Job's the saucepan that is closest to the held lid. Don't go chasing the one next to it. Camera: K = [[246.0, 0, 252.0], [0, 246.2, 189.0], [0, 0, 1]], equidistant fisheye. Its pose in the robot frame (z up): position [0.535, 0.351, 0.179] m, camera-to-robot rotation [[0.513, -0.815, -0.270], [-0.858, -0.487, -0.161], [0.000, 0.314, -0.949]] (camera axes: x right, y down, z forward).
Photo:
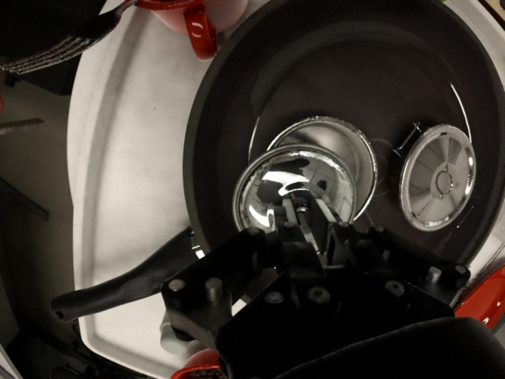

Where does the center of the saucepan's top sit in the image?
(321, 180)
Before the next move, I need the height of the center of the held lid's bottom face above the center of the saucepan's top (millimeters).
13.3 mm
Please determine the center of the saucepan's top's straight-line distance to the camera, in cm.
19.3 cm
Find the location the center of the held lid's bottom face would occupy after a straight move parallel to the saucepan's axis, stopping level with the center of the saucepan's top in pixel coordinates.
(294, 200)
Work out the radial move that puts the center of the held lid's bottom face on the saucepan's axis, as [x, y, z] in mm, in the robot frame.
[24.4, -9.9, 0.0]
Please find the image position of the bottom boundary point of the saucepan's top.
(316, 237)
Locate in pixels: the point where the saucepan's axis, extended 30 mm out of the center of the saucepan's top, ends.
(333, 193)
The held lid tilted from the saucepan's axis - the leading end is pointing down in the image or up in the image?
up
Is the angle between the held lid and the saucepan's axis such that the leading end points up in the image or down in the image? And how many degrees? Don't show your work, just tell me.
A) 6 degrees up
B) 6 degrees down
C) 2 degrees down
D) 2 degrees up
D
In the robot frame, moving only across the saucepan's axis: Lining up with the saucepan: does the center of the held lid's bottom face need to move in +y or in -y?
-y
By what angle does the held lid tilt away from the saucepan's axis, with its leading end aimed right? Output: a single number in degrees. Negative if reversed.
0
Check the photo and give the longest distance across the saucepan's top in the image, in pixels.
125 px
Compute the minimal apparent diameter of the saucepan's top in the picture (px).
114 px
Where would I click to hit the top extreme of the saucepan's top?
(325, 115)
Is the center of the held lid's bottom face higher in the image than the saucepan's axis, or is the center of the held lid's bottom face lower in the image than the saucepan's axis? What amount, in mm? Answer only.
lower, 15.9 mm
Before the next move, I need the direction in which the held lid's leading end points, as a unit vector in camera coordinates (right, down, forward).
[0.00, -0.35, 0.94]
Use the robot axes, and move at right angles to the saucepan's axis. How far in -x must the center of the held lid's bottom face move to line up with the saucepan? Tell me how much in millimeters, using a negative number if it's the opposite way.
-24.4
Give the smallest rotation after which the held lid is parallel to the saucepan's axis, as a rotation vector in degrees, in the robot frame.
[-1, 2, 0]
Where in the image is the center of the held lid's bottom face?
(297, 206)
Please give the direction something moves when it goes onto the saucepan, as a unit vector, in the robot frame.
[0.00, 0.00, -1.00]
